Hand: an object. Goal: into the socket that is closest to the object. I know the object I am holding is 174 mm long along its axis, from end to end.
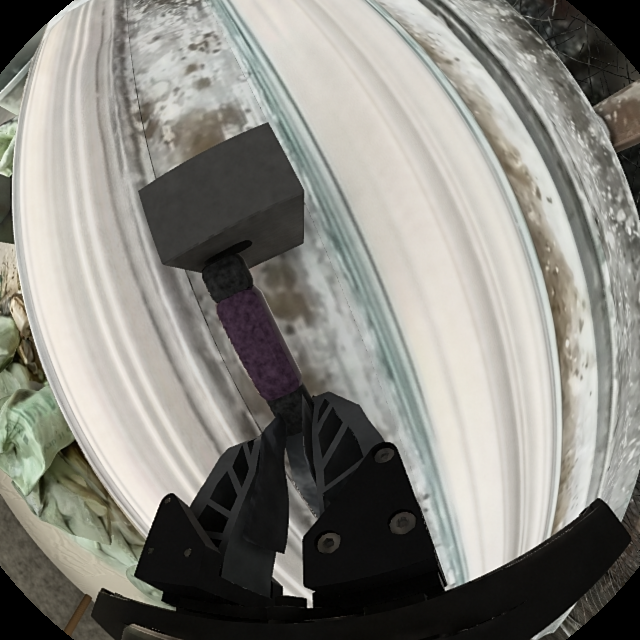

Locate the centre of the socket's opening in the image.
(228, 253)
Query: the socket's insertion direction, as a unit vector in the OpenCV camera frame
[-0.42, -0.90, -0.10]
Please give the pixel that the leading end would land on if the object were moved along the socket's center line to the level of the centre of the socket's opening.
(218, 257)
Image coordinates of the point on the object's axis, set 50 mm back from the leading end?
(272, 369)
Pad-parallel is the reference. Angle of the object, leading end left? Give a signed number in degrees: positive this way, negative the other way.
+1
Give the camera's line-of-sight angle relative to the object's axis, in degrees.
83 degrees
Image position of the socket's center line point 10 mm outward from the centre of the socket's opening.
(238, 275)
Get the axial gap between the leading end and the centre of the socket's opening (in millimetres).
0.9 mm
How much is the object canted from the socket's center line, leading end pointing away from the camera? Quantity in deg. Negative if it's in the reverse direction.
-7
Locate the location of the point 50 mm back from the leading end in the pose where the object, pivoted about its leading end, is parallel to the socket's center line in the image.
(273, 373)
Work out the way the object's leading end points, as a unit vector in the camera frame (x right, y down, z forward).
[-0.40, -0.89, -0.22]
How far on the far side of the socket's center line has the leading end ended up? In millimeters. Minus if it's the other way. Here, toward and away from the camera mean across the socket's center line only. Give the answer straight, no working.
-1.4
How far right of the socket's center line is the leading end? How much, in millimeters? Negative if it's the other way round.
-4.4
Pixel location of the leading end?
(218, 259)
